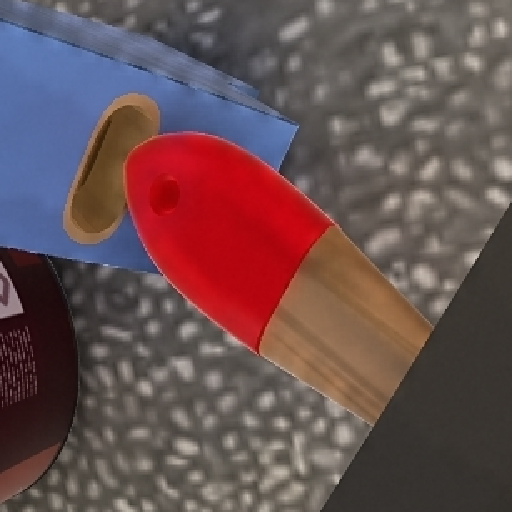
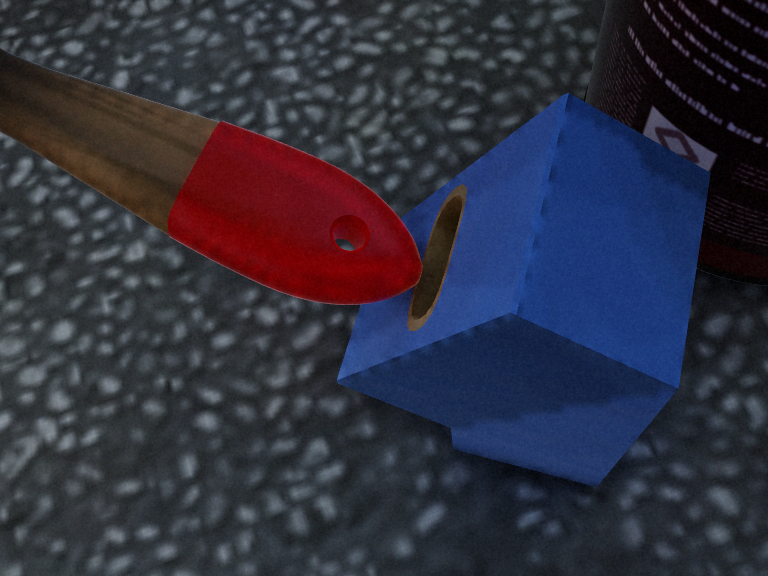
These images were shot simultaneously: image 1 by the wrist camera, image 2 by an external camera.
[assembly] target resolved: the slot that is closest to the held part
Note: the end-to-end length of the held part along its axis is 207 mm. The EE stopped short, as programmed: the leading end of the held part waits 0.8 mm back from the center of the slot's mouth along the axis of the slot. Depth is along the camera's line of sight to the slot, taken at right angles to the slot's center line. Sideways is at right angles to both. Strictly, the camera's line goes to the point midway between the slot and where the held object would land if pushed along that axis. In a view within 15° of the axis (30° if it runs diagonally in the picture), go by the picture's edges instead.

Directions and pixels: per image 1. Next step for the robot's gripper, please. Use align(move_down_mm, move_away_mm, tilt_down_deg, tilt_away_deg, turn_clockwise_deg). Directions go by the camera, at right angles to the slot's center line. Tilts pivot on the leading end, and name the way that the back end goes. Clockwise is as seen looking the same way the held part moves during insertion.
align(5.2, -1.8, -1, -12, 0)
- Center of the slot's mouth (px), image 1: (111, 170)
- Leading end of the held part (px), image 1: (136, 156)
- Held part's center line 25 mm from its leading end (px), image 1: (213, 222)
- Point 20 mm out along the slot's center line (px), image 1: (158, 212)
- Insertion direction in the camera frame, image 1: [-0.67, -0.44, 0.60]
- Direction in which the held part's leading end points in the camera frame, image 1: [-0.73, -0.54, 0.42]
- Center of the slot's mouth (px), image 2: (436, 256)
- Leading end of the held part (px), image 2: (420, 278)
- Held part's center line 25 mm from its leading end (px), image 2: (304, 226)
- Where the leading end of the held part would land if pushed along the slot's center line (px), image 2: (423, 279)
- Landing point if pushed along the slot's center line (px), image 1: (134, 154)

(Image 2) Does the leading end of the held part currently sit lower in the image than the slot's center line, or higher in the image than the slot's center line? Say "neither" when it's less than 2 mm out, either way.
Lower
